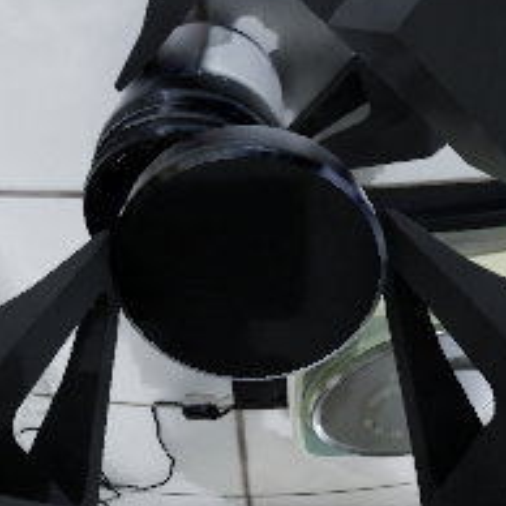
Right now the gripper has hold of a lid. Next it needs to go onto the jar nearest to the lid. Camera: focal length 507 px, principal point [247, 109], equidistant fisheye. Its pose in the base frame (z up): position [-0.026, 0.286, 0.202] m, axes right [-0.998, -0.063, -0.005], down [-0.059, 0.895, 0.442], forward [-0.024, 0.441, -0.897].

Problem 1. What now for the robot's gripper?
Tilt the lid's back end 12 deg farther from the camera, pivoting on its leading end. Shift the lid 17.7 mm left and 4.7 mm farther from the camera. Then slide it straight on.
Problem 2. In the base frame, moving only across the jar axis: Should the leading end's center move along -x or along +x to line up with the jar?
+x
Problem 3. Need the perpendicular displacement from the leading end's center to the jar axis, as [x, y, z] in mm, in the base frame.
[17.9, 3.9, 0.0]
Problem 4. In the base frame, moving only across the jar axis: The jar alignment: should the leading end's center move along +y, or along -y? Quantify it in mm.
+y, 3.9 mm
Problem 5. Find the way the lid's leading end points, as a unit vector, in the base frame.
[-0.01, 0.21, -0.98]
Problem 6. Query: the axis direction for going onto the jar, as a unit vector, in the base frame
[0.00, 0.00, -1.00]
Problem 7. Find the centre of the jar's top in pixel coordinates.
[182, 227]
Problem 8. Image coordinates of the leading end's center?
[248, 246]
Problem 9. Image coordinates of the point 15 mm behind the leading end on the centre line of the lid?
[248, 278]
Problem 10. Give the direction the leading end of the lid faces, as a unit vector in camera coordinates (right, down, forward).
[0.00, -0.24, 0.97]
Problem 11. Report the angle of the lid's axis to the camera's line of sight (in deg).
29 deg
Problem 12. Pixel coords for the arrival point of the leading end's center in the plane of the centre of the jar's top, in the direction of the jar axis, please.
[248, 220]
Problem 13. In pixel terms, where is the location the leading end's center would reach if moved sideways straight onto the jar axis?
[178, 253]
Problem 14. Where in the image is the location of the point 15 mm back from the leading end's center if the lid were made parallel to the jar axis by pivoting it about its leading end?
[247, 289]
